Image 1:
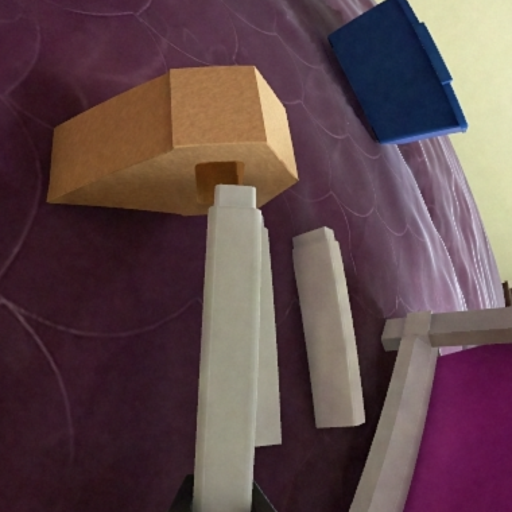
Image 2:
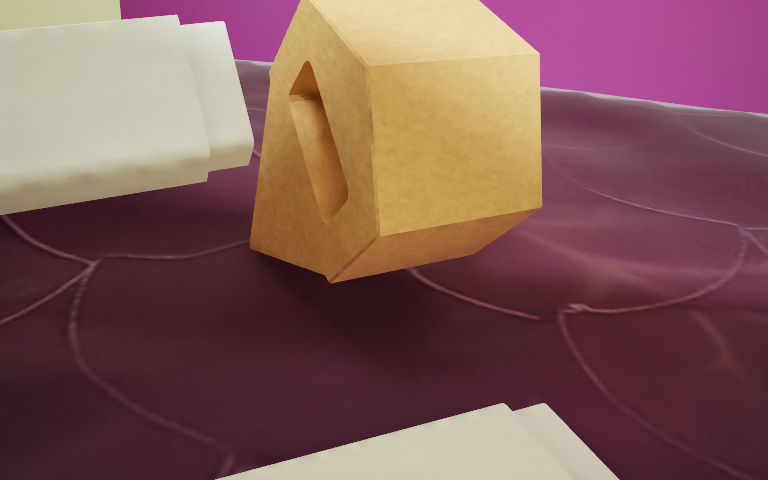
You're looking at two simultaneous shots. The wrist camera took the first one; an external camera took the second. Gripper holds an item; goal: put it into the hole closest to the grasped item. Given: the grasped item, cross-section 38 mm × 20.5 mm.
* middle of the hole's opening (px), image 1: [219, 183]
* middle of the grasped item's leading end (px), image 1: [232, 204]
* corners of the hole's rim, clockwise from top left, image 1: [194, 163], [245, 160], [240, 201], [197, 204]
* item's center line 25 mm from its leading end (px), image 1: [231, 258]
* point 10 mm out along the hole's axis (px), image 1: [220, 201]
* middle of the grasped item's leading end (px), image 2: [235, 94]
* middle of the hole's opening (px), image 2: [316, 143]
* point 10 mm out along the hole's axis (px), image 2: [280, 147]
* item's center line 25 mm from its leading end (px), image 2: [133, 107]
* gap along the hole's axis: 19.2 mm
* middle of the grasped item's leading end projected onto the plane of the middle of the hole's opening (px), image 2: [307, 88]
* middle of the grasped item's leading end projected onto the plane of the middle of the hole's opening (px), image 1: [229, 168]
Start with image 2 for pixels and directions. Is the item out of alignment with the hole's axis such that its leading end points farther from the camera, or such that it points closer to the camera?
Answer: closer
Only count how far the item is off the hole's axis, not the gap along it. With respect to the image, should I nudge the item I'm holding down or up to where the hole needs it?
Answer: down
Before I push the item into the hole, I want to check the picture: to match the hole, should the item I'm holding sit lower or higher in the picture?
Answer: lower
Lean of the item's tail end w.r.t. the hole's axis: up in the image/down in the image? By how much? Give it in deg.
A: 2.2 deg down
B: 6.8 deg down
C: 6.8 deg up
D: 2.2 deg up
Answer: A
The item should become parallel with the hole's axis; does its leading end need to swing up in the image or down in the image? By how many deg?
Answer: 2.2 deg down
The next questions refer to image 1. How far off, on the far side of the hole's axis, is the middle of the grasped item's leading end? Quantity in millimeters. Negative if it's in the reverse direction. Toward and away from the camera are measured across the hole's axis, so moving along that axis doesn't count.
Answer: -13.7
